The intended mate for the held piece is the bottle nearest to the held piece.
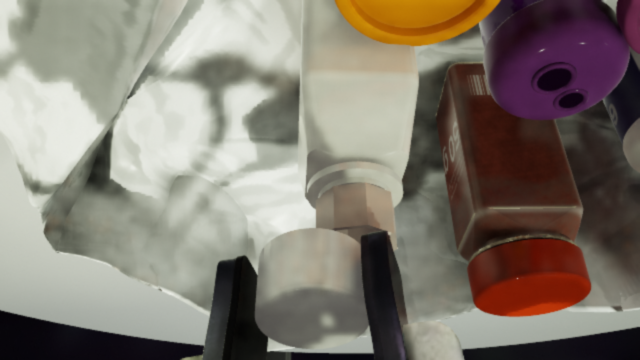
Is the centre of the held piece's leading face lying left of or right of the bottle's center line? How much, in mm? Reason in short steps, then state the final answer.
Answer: Leading end at [313, 264], bottle at [357, 245]
Gap along the axis ≈ 9.4 mm
Pushed straight on, it lands at [313, 233]
Its miss has a component of 43.2 px left
Scale that way ≈ 3.43 px/mm
Offset = 43.2 / 3.43 = 12.6 mm
=> 12.6 mm left
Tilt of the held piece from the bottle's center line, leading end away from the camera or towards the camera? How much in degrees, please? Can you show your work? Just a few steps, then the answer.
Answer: If it were straight, the held piece would be seen about 65° from end-on
It's seen about 53° from end-on
Its rear end leans 65 - 53 = 12° towards the camera, so its leading end points away from the camera
=> 12 degrees away
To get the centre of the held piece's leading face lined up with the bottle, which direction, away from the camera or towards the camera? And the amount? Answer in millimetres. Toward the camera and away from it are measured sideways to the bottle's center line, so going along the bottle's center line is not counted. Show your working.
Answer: Leading end at [313, 264], bottle at [357, 245]
Gap along the axis ≈ 9.4 mm
Pushed straight on, it lands at [313, 233]
Its miss has a component of 12.6 px towards the camera
Scale that way ≈ 1.59 px/mm
Offset = 12.6 / 1.59 = 7.9 mm
=> 7.9 mm away
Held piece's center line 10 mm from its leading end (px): [313, 294]
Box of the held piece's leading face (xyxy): [258, 228, 368, 295]
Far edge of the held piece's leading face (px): [315, 295]
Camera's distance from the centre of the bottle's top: 16.4 cm
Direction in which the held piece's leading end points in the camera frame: [0.00, -0.69, 0.72]
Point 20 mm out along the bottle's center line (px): [360, 310]
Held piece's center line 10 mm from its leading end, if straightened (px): [313, 298]
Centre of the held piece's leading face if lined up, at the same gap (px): [358, 274]
